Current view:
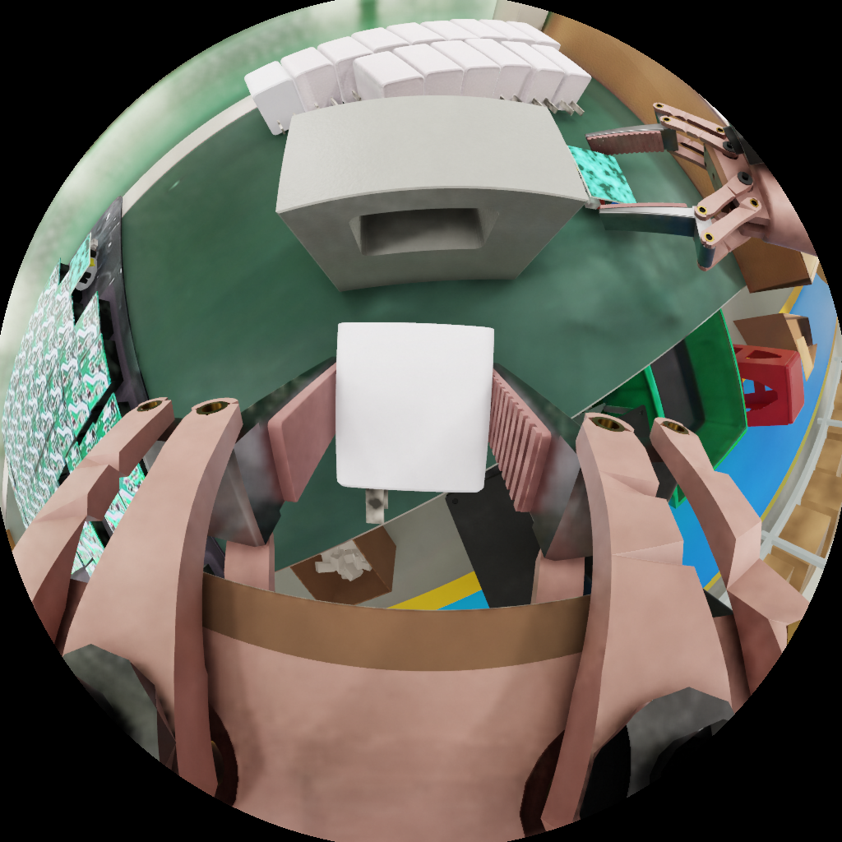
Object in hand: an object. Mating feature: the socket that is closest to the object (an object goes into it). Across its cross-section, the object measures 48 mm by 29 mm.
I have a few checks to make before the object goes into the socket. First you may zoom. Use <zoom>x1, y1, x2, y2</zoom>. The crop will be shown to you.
<zoom>270, 100, 700, 530</zoom>
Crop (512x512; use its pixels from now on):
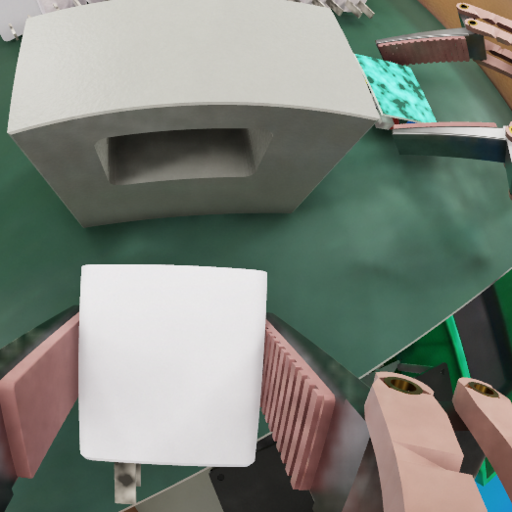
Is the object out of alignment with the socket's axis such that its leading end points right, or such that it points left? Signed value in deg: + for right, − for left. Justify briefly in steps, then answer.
Leading end at x=174, y=274
50 mm back along its center line: x=168, y=445
If it were straight, that would be at x=190, y=447
The difference has a component of 22.4 px left
At about 3.38 px/mm, that's 22.4 / 3.38 = 6.6 mm
Its back end leans asin(6.6 / 50) = 8° that way, so its leading end points right
Answer: 8
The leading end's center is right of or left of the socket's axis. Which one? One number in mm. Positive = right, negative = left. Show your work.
Leading end at x=174, y=274, socket at x=183, y=157
Gap along the axis ≈ 38.3 mm
Pushed straight in, it lands at x=163, y=158
Its miss has a component of 20.1 px left
Scale that way ≈ 3.26 px/mm
Offset = 20.1 / 3.26 = 6.2 mm
Answer: -6.2
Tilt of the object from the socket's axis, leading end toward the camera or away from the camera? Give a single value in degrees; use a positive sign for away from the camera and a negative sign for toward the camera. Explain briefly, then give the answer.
Leading end at x=174, y=274
50 mm back along its center line: x=168, y=445
If it were straight, that would be at x=190, y=447
The difference has a component of 2.1 px away from the camera
At about 0.96 px/mm, that's 2.1 / 0.96 = 2.2 mm
Its back end leans asin(2.2 / 50) = 3° that way, so its leading end points toward the camera
Answer: -3
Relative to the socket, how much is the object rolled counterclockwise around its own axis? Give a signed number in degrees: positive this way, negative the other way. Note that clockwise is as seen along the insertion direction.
1
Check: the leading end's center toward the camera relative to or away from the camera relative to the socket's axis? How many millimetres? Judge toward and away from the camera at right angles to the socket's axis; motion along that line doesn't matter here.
toward, 0.7 mm
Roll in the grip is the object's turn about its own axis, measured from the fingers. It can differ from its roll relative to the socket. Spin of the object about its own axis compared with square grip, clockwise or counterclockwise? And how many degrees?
counterclockwise, 1°
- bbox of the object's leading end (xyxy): [77, 264, 270, 285]
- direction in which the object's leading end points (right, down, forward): [0.04, -0.99, -0.15]
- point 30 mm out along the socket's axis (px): x=193, y=245
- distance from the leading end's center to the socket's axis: 6.2 mm
